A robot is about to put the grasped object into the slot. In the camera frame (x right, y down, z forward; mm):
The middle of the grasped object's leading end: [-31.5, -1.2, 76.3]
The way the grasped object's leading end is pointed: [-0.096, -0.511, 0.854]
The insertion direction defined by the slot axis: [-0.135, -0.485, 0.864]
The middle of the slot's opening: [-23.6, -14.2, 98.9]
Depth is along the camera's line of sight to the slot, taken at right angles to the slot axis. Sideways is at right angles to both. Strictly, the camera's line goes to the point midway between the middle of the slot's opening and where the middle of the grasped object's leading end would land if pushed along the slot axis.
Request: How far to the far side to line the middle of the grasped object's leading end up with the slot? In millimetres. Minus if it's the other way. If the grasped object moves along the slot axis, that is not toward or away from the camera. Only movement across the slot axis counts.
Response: -5.0

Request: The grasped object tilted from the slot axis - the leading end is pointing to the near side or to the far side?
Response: Near side

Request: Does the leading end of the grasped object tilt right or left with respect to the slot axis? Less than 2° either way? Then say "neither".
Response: neither

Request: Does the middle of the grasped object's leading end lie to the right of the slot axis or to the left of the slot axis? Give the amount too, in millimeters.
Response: Left, 10.2 mm
